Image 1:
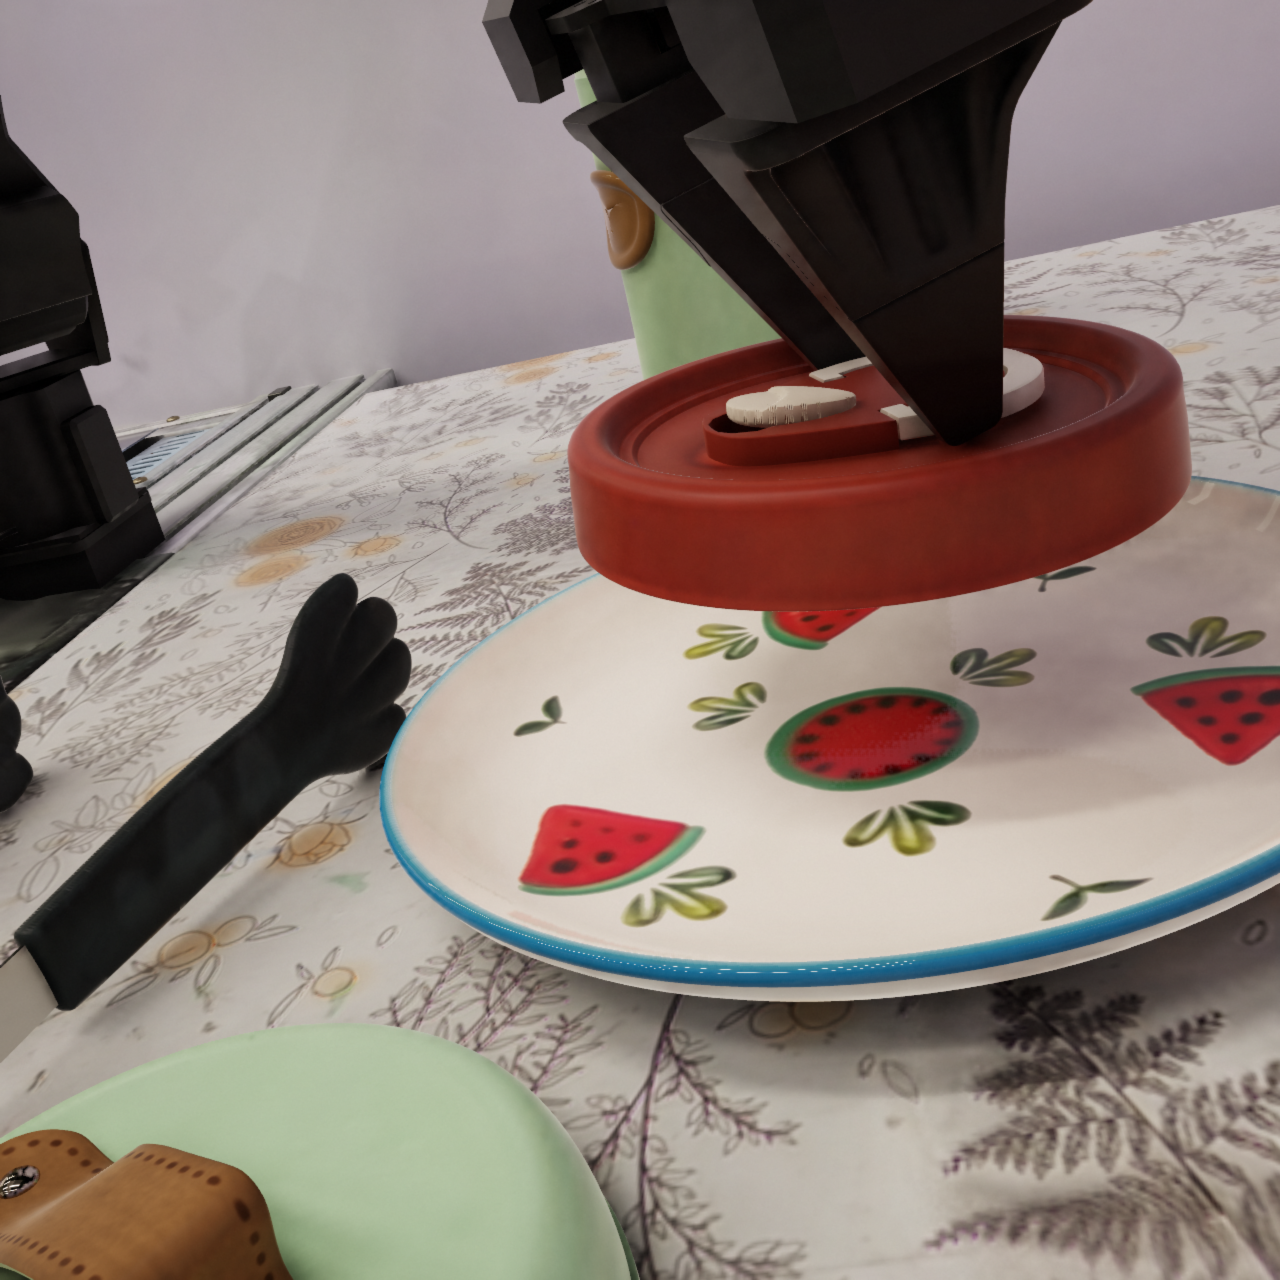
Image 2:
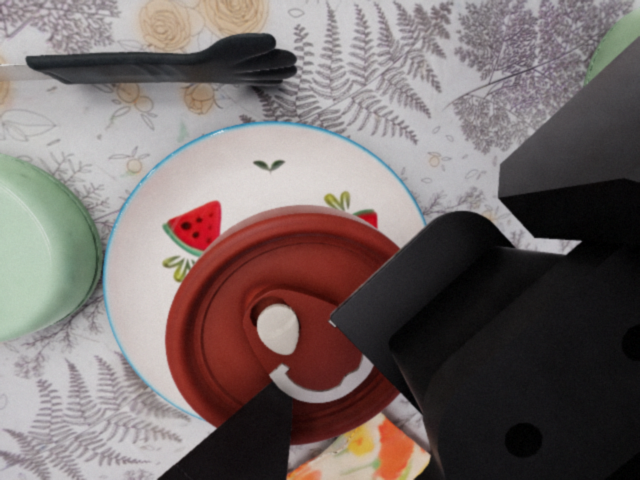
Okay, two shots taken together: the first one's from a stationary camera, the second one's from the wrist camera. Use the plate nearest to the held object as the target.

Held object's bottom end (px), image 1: (871, 488)
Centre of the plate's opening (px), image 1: (879, 649)
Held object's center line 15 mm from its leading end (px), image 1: (863, 415)
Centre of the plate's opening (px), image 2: (285, 295)
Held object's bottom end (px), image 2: (304, 319)
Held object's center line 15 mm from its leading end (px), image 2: (307, 338)
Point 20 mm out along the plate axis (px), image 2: (285, 310)
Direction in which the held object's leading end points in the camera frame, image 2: [-0.16, -0.25, 0.96]
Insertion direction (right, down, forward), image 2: [-0.14, -0.18, 0.97]
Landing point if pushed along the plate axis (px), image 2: (300, 295)
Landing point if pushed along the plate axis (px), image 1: (896, 629)

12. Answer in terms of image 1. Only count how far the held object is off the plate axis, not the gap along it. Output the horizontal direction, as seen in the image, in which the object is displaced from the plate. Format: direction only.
right

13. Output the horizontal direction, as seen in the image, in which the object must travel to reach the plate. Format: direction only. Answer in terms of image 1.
left

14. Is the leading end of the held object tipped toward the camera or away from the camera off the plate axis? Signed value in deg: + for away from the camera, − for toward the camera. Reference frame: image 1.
0.7

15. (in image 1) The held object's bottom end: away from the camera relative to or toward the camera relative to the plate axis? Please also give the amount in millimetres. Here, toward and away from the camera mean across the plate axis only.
Away, 8.5 mm

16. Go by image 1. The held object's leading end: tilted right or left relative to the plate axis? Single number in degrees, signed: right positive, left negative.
-3.7

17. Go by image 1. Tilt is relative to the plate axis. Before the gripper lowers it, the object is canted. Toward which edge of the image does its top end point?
Right
